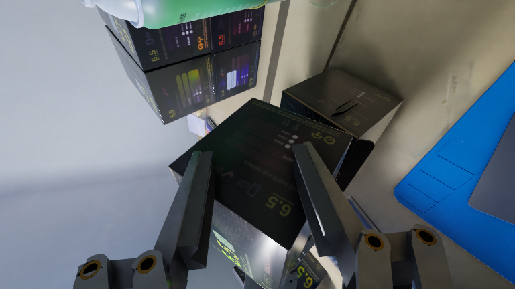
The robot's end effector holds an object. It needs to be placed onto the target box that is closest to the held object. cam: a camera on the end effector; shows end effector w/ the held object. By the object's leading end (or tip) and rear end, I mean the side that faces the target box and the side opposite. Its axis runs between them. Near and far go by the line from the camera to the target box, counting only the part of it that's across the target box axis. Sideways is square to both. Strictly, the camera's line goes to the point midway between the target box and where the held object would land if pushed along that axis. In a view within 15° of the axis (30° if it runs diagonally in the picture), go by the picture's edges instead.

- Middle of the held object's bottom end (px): (289,173)
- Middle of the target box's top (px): (299,164)
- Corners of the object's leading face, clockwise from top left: (252,96), (354,134), (314,226), (258,192)
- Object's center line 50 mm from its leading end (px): (265,206)
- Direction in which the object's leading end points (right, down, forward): [0.57, -0.61, 0.55]
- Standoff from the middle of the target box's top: 29.0 mm
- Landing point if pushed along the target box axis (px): (306,161)
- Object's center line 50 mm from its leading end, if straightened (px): (256,198)
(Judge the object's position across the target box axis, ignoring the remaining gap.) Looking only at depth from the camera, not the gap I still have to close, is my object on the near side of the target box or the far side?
It's on the near side.
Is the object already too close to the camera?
Yes
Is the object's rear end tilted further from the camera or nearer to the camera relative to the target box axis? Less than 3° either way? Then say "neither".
Nearer
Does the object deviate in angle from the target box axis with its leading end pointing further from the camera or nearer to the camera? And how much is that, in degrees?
Further, 4°
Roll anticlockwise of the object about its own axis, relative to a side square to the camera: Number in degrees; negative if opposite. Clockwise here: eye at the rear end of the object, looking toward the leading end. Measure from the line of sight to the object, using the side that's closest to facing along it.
15
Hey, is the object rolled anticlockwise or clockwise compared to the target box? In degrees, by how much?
Anticlockwise, 4°
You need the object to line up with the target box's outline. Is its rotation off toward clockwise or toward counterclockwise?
It's off toward counterclockwise.
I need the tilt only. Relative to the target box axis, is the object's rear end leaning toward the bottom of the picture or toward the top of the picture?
Down
